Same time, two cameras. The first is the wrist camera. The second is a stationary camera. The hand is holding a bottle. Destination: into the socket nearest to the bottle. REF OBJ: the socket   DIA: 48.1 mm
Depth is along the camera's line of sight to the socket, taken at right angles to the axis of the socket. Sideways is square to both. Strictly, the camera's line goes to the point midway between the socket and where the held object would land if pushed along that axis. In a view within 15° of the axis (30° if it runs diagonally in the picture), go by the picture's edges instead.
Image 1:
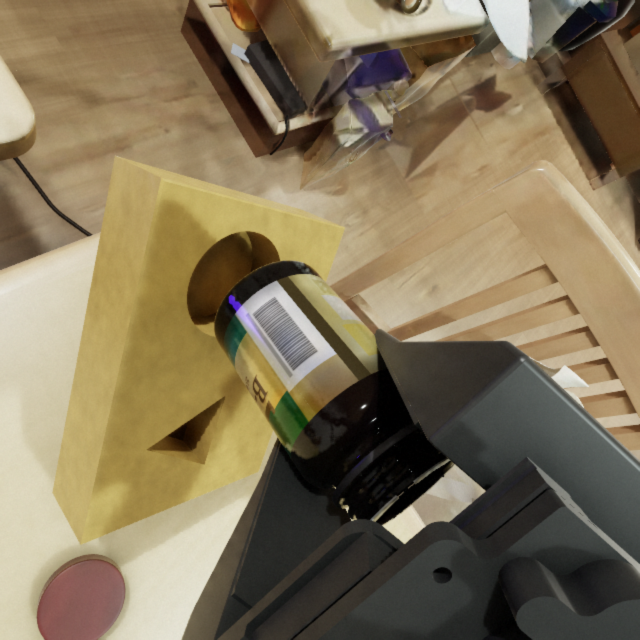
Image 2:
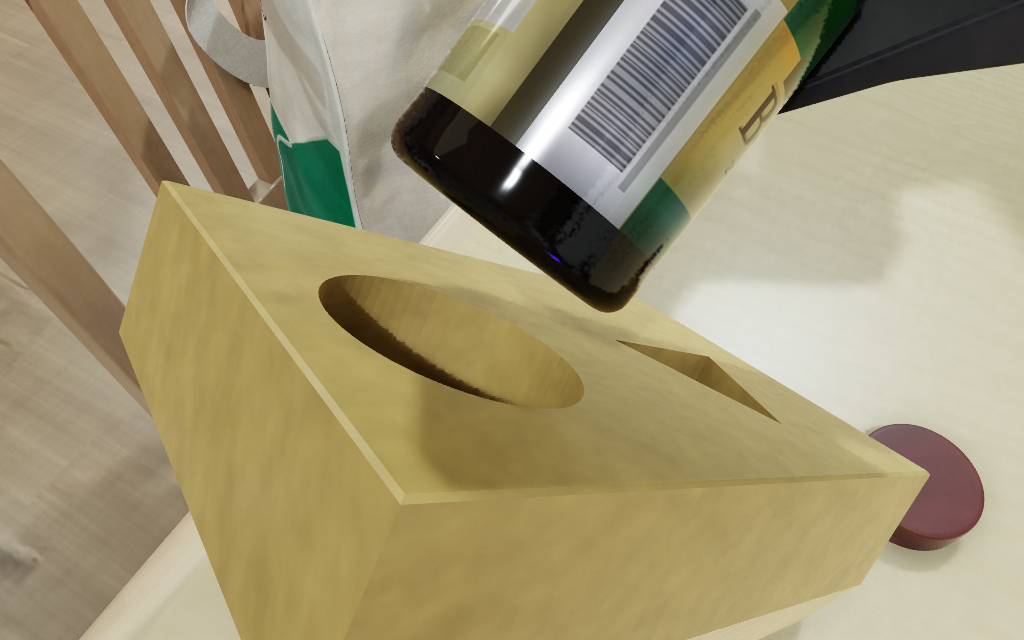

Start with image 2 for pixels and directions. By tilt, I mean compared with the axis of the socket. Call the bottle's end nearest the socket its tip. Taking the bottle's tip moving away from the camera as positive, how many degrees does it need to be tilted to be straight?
7°

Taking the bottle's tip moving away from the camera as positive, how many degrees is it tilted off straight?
-7°

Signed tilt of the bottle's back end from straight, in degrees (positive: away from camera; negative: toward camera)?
+7°

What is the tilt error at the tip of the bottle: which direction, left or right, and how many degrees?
Left, 15°

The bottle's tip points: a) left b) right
a
